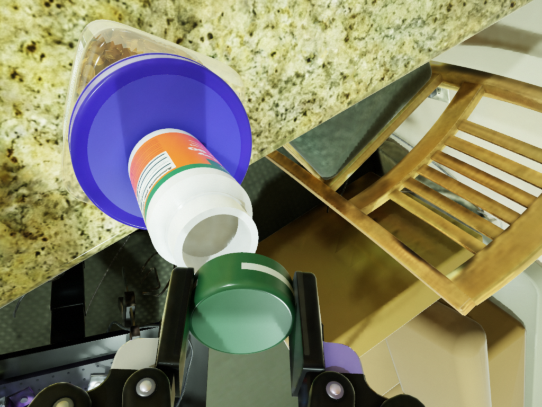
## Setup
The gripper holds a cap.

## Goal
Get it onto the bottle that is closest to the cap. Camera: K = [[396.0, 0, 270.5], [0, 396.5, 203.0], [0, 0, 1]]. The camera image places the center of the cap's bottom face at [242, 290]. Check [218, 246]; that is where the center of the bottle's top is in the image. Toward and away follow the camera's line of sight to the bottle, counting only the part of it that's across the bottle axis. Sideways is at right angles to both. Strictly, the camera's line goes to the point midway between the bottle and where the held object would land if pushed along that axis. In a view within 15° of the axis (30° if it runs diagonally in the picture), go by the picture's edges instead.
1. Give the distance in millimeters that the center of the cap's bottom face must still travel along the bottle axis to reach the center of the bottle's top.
28.2 mm
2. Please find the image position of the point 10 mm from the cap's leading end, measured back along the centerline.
[241, 311]
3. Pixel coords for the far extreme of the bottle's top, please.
[235, 275]
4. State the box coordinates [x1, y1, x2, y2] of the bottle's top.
[173, 207, 258, 283]
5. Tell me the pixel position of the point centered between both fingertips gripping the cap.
[243, 281]
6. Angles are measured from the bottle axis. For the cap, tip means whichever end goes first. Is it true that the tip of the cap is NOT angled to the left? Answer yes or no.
yes
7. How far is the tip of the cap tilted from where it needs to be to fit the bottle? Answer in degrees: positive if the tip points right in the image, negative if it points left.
+23.1°
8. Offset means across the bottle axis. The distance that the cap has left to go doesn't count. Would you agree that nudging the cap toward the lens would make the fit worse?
No
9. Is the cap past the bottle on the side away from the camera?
Yes
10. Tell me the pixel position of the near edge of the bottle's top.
[198, 214]
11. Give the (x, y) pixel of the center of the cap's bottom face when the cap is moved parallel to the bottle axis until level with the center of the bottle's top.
[219, 252]
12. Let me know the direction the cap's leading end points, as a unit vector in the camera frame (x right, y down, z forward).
[-0.05, -0.57, 0.82]
